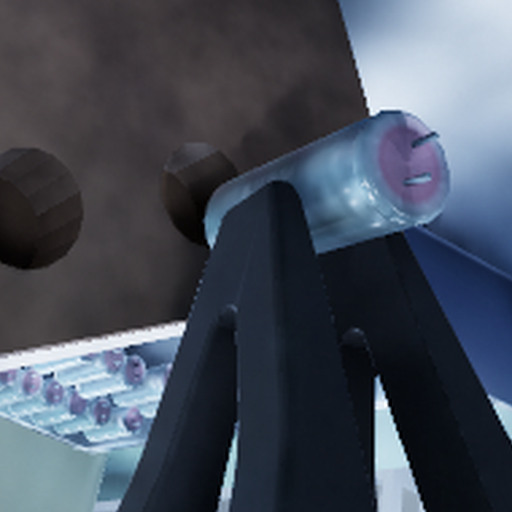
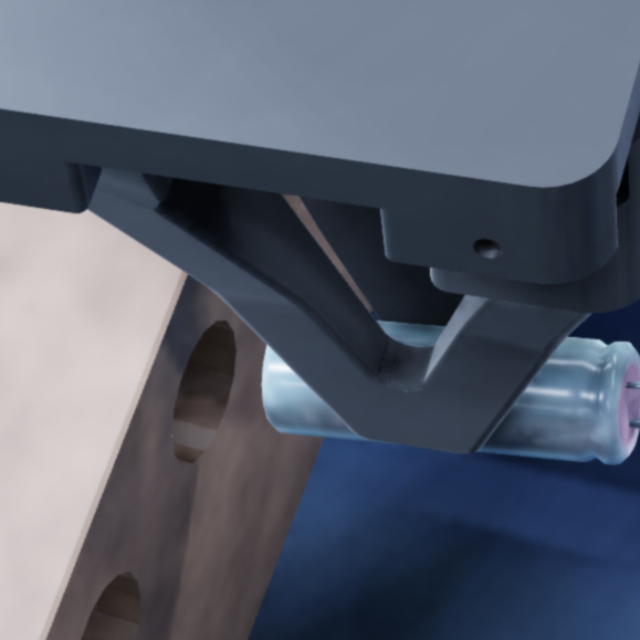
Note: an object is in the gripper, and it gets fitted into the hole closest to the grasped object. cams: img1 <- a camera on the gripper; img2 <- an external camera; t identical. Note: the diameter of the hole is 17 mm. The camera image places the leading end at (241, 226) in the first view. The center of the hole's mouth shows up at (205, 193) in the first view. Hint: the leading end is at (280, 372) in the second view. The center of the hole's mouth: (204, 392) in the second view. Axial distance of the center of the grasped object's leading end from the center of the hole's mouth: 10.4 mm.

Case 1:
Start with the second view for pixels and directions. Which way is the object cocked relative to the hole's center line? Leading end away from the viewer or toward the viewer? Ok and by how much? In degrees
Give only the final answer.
1 degree away
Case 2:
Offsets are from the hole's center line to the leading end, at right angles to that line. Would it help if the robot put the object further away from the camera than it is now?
Yes
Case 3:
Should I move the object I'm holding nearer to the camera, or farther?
I should move it farther.
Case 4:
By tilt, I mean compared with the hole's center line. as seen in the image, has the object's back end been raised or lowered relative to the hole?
it's been raised.
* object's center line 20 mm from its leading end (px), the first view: (313, 199)
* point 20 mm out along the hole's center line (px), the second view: (364, 438)
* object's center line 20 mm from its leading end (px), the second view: (450, 387)
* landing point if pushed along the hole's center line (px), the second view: (196, 348)
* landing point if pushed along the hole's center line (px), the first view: (201, 242)
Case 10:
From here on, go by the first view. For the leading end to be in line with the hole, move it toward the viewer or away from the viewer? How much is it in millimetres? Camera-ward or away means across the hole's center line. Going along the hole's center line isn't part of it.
4.4 mm away
